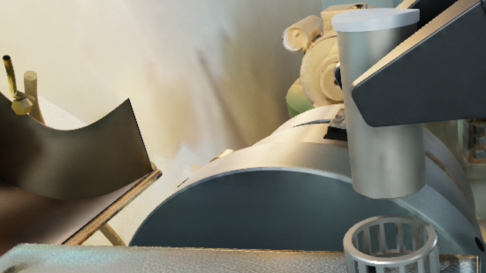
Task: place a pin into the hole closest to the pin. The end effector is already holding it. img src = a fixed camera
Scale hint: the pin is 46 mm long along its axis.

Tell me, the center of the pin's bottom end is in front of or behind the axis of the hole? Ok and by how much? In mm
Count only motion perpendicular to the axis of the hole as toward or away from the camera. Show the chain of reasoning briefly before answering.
Leading end at (389,184), hole at (389,236)
Gap along the axis ≈ 11.5 mm
Pushed straight in, it lands at (392,221)
Its miss has a component of 14.2 px away from the viewer
Scale that way ≈ 1.87 px/mm
Offset = 14.2 / 1.87 = 7.6 mm
Answer: behind, 7.6 mm
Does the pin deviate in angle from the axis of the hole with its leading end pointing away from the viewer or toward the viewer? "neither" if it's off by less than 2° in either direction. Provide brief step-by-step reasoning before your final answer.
If it were straight, the pin would be seen about 65° from end-on
It's seen about 66° from end-on
Its top leans 66 - 65 = 1° away from the viewer, so its leading end points toward the viewer
Answer: neither
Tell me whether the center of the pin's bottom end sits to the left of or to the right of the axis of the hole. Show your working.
Leading end at (389,184), hole at (389,236)
Gap along the axis ≈ 11.5 mm
Pushed straight in, it lands at (392,221)
Its miss has a component of 4.7 px to the right
Scale that way ≈ 3.73 px/mm
Offset = 4.7 / 3.73 = 1.3 mm
Answer: right
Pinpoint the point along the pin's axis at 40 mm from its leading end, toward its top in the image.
(376,36)
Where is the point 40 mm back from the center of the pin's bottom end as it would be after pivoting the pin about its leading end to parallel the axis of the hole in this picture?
(376,36)
